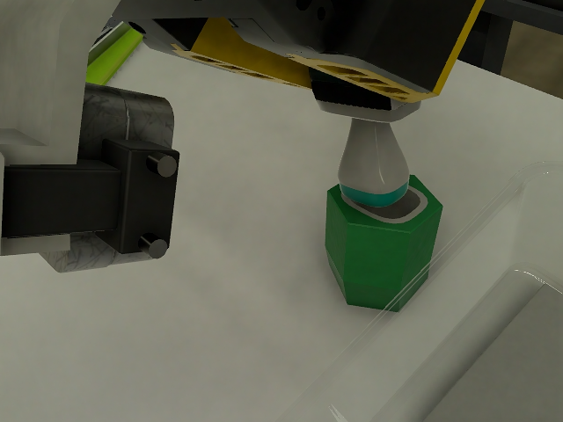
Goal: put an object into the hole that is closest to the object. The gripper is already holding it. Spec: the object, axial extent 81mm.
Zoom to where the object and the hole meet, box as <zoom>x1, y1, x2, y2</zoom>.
<zoom>240, 80, 480, 320</zoom>
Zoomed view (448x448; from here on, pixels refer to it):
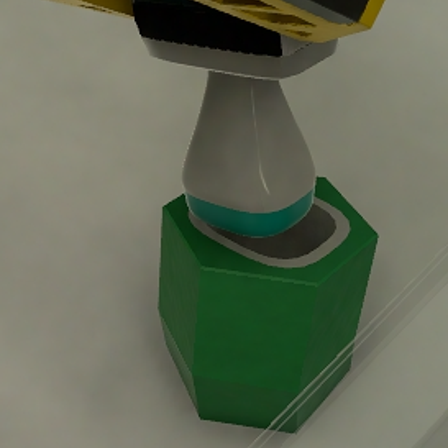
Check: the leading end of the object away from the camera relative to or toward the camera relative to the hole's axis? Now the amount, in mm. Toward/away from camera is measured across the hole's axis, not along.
toward, 3.6 mm
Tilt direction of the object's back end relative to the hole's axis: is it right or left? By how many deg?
left, 8.7°
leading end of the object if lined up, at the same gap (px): (268, 210)
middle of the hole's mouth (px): (267, 218)
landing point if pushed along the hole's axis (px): (248, 225)
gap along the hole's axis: 2.2 mm
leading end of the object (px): (249, 217)
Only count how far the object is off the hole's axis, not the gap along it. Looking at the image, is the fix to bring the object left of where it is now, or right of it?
The fix is to bring it right.
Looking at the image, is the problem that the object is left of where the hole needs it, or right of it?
It's left of it.
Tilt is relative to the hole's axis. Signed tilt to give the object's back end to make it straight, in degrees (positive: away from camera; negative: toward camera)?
-5.0°
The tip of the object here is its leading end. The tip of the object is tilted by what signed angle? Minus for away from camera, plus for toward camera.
+5.0°
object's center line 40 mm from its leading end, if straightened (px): (269, 52)
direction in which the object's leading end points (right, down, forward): [0.15, 0.85, 0.50]
